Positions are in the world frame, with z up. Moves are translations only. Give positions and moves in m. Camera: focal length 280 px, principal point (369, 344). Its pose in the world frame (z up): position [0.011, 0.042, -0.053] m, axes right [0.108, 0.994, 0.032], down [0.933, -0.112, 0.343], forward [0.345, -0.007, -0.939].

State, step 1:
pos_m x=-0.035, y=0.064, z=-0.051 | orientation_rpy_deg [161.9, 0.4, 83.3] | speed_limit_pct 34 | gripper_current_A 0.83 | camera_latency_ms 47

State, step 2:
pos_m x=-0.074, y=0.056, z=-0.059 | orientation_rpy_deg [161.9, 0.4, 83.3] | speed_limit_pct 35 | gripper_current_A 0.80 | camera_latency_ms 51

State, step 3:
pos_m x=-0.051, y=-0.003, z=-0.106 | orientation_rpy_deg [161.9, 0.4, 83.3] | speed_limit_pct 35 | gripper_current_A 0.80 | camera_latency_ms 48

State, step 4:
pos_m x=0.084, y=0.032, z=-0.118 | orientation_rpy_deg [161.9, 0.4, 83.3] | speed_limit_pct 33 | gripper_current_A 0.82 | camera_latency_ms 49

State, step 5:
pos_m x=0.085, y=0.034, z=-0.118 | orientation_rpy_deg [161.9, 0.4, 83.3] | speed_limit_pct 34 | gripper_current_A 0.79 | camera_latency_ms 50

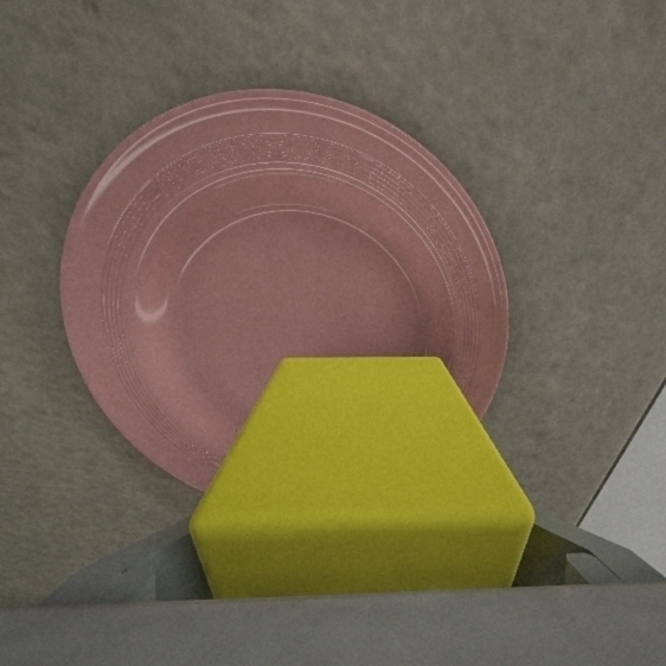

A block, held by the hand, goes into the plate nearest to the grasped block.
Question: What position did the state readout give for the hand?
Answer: x=0.085, y=0.034, z=-0.118
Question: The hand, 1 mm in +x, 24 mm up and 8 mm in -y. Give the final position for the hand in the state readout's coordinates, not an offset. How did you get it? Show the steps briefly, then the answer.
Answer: Now at x=0.085, y=0.034, z=-0.118
Move by x=0.001, y=-0.008, z=0.024
x: 0.085 + 0.001 = 0.086
y: 0.034 - 0.008 = 0.026
z: -0.118 + 0.024 = -0.094
Answer: x=0.086, y=0.026, z=-0.094
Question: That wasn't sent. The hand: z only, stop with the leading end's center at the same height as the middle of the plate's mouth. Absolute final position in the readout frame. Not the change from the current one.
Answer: x=0.085, y=0.034, z=-0.142
